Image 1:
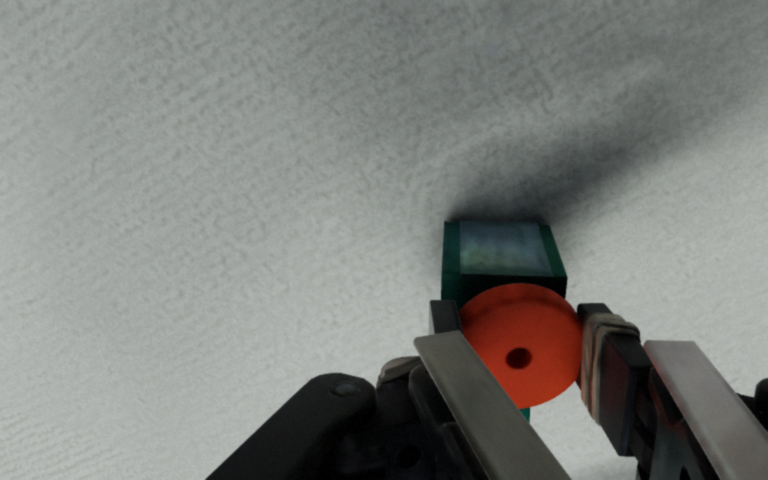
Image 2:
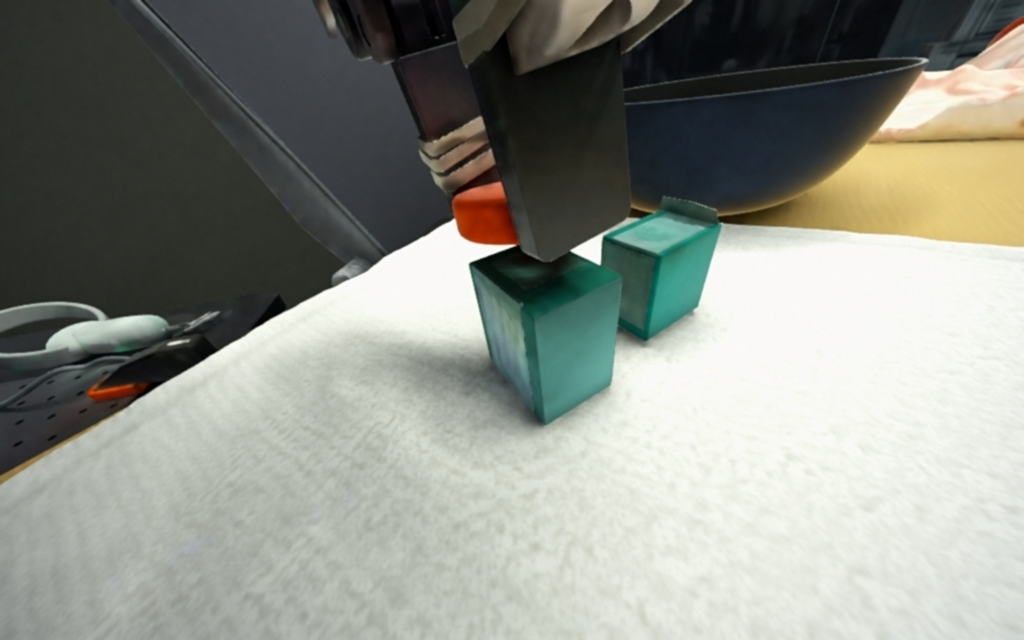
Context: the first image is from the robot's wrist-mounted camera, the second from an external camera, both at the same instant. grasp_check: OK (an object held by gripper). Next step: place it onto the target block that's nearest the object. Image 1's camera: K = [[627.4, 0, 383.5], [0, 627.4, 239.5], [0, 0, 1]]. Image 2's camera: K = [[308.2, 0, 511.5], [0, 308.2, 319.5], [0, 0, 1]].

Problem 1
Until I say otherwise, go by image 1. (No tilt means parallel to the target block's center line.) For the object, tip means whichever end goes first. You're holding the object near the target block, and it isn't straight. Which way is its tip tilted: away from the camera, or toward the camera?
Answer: toward
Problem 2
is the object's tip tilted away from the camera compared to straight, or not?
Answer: no
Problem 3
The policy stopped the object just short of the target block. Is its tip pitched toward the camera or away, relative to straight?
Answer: Its tip is pitched toward the camera.
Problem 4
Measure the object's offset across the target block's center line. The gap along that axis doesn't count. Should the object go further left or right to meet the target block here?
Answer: left
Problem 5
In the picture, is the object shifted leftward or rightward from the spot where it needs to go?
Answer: It's shifted rightward.
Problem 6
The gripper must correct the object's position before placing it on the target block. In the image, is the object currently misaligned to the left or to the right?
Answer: To the right
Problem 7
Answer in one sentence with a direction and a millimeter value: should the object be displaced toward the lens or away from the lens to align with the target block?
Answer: It should be displaced 1.4 mm toward the lens.
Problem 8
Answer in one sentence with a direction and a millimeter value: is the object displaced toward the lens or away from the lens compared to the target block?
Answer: It is displaced 1.4 mm away from the lens.
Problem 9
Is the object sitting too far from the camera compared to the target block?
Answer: Yes
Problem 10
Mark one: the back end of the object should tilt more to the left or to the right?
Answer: left
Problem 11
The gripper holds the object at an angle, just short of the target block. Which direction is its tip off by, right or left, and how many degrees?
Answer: Left, 6 degrees
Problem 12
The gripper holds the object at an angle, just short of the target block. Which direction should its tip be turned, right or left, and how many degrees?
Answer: Right, 6 degrees
